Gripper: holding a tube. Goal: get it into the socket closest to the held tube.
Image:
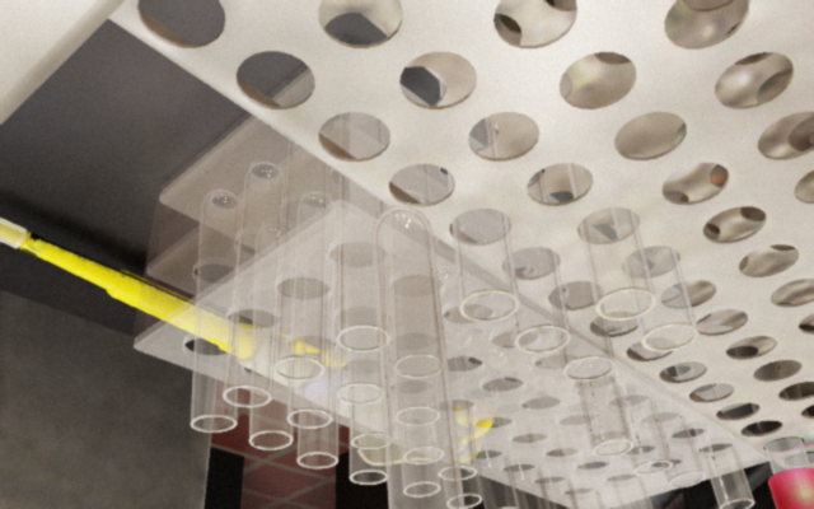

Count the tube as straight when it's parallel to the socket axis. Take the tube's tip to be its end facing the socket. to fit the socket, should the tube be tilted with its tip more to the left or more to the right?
right
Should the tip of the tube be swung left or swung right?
It should be swung right.
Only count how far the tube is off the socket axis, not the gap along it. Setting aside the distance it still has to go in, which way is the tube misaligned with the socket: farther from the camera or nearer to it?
Farther
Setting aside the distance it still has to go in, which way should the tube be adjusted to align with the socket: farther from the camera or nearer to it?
Nearer
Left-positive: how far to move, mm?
-4.5 mm
